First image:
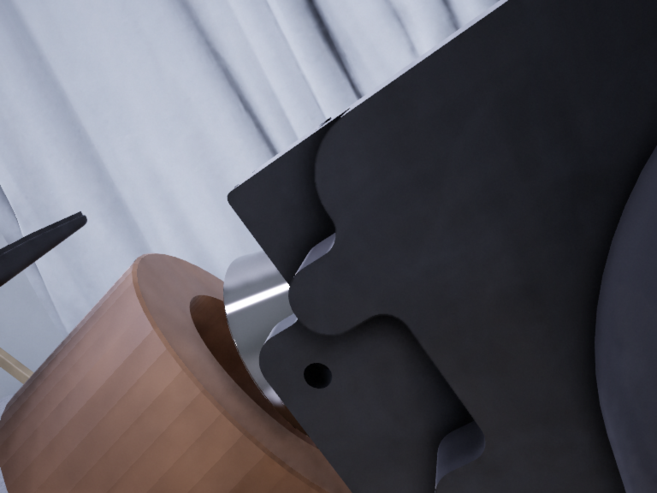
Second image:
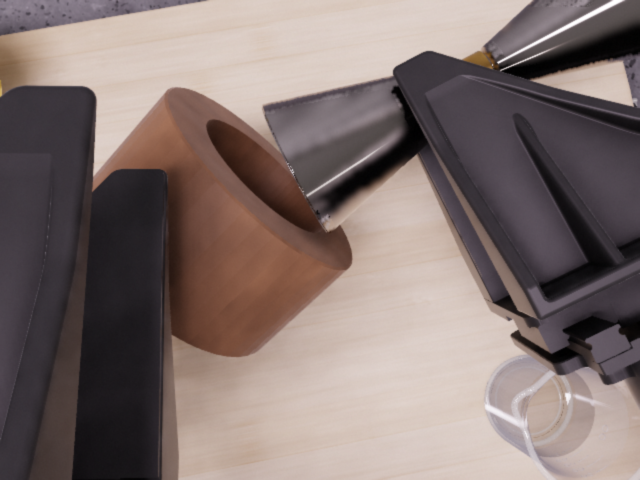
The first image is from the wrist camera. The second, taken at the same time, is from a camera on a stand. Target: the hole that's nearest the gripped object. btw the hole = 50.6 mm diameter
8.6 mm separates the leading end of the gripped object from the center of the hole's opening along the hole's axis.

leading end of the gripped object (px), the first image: [292, 346]
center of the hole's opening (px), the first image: [274, 371]
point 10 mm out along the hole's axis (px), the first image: [304, 340]
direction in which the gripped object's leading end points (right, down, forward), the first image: [-0.79, 0.51, 0.33]
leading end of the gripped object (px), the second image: [295, 170]
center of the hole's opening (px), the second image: [267, 175]
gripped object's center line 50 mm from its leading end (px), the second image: [437, 96]
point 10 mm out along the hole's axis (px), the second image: [288, 153]
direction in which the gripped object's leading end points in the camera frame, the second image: [-0.89, 0.45, 0.08]
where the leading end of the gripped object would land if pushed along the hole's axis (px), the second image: [277, 189]
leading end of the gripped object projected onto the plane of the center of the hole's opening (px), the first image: [265, 373]
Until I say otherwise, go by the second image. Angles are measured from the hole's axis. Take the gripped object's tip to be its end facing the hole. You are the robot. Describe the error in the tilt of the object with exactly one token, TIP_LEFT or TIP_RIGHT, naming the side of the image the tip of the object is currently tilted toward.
TIP_LEFT
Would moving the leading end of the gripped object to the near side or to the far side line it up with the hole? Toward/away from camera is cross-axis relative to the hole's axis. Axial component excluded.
far side
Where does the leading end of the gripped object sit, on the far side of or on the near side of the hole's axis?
near side
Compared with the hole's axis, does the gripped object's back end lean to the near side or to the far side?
far side
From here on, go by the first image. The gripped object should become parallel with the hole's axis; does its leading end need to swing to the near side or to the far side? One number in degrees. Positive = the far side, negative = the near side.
-13
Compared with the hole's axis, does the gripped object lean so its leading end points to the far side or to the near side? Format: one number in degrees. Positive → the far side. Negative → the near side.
13
